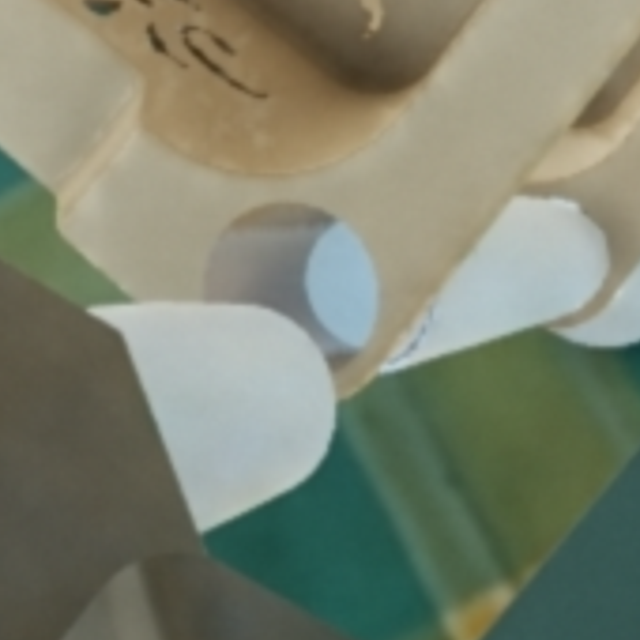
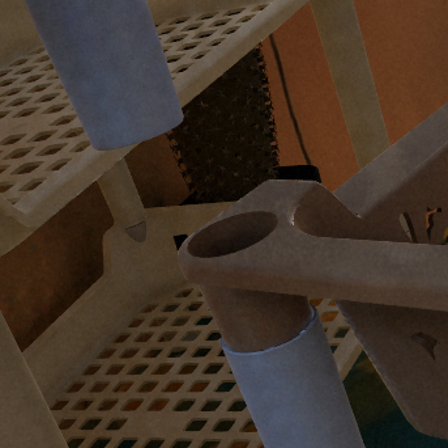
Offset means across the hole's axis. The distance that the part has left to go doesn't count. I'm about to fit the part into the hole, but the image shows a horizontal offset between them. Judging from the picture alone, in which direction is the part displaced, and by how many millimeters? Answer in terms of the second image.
Left, 8.3 mm.
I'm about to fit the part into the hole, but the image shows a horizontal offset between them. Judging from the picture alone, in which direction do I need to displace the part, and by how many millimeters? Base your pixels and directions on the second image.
Right, 8.3 mm.
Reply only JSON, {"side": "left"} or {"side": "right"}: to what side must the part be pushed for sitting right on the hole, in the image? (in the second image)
{"side": "right"}
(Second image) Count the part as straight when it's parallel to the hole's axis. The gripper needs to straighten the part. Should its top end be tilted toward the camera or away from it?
toward
